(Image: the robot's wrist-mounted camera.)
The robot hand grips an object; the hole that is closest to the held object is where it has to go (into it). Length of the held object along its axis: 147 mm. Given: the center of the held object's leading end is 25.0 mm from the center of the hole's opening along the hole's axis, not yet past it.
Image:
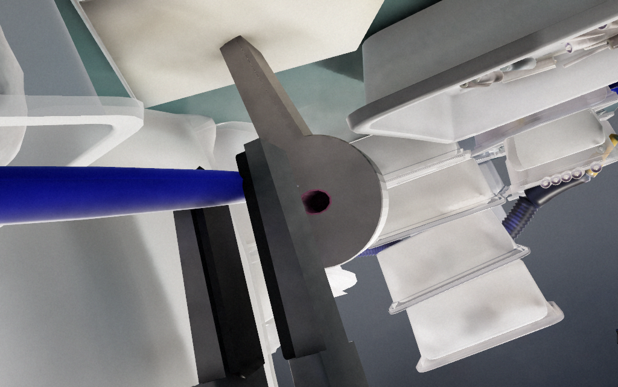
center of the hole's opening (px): x=314, y=201
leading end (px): x=297, y=186
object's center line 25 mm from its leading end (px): x=264, y=187
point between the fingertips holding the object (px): x=228, y=167
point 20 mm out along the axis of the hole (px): x=301, y=202
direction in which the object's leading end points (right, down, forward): [0.33, -0.03, 0.94]
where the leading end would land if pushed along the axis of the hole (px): x=315, y=187
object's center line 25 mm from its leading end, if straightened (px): x=274, y=183

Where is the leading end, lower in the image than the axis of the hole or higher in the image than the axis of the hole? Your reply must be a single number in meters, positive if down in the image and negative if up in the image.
-0.005

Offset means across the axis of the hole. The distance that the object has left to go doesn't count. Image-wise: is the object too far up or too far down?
Too far up

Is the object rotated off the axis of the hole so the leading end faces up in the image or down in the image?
up

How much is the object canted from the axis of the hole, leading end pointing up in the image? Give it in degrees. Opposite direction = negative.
2

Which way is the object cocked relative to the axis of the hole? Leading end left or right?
right

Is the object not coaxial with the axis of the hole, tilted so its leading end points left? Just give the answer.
no
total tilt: 7°
